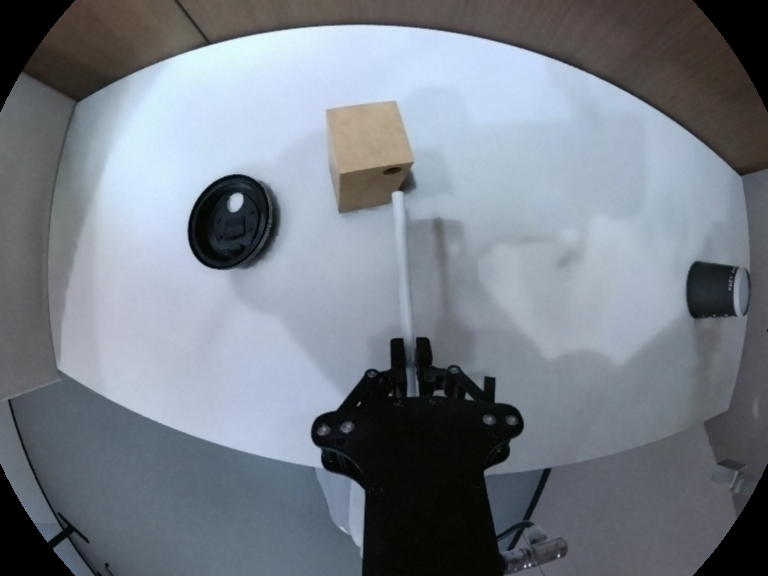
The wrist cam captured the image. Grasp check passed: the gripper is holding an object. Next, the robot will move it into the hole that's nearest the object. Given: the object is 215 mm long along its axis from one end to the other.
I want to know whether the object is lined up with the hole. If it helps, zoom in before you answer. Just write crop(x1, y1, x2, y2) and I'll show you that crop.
crop(350, 160, 450, 260)
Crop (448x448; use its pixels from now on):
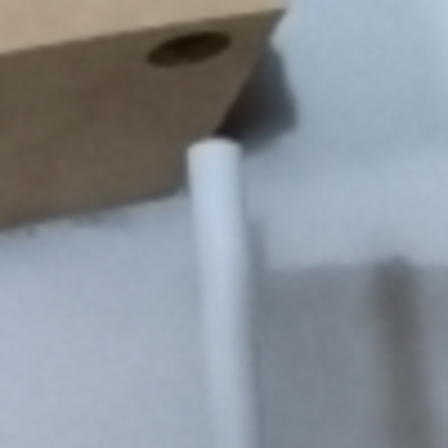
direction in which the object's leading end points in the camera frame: [-0.06, -1.00, 0.04]
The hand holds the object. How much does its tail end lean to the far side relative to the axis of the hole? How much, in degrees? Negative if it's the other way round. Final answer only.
-5.2
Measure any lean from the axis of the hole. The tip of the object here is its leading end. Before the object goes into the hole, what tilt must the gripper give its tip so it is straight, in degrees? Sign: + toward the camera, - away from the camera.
+5.2°
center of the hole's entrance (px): (189, 49)
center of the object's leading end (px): (214, 150)
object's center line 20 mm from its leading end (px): (224, 284)
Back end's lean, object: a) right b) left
b
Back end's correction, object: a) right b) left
a
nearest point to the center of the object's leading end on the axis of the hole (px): (212, 137)
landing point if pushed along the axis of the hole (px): (191, 65)
